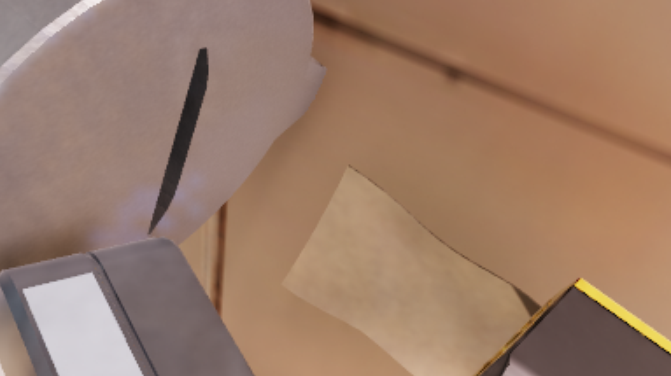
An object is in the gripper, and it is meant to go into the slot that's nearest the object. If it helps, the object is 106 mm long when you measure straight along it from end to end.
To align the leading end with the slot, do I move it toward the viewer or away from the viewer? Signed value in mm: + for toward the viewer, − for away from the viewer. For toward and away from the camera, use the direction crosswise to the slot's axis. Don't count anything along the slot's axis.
34
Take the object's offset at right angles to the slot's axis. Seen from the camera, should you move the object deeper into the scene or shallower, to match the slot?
Shallower
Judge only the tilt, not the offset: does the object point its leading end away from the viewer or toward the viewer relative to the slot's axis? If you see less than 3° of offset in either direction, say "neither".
neither
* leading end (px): [313, 226]
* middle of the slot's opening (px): [179, 152]
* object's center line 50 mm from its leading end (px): [440, 322]
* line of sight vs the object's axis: 81.8°
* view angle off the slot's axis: 64.6°
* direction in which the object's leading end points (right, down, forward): [-0.80, -0.60, -0.04]
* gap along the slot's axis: 30 mm
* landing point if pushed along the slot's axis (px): [236, 168]
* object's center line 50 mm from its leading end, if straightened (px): [440, 322]
